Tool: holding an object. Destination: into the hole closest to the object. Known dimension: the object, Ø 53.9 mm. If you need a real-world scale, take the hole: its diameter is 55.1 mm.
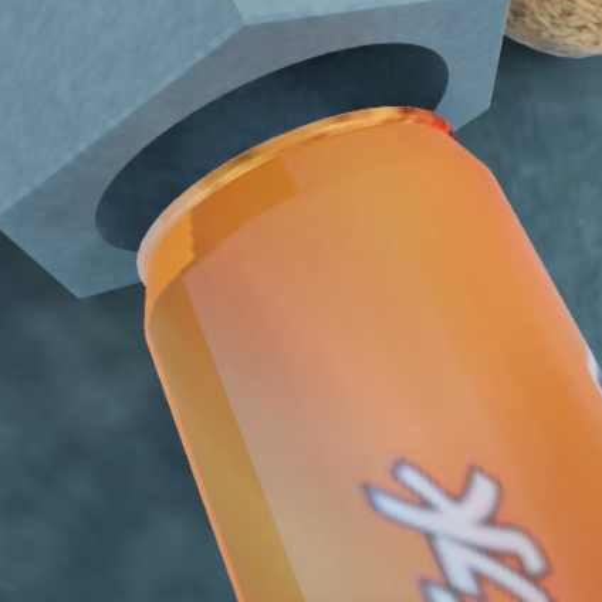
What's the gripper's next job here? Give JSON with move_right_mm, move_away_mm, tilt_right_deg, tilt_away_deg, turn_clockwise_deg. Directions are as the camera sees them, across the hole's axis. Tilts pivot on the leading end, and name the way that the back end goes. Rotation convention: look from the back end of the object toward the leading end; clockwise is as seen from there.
{"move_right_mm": 0.4, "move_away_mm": -5.1, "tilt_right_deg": 1, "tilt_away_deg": 4, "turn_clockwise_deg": 0}
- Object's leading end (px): x=301, y=204
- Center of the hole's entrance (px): x=280, y=155
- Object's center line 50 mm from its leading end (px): x=451, y=538
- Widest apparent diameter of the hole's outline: 387 px
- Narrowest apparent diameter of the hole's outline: 138 px
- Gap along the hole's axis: 6.4 mm
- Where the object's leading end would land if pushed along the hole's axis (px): x=283, y=167
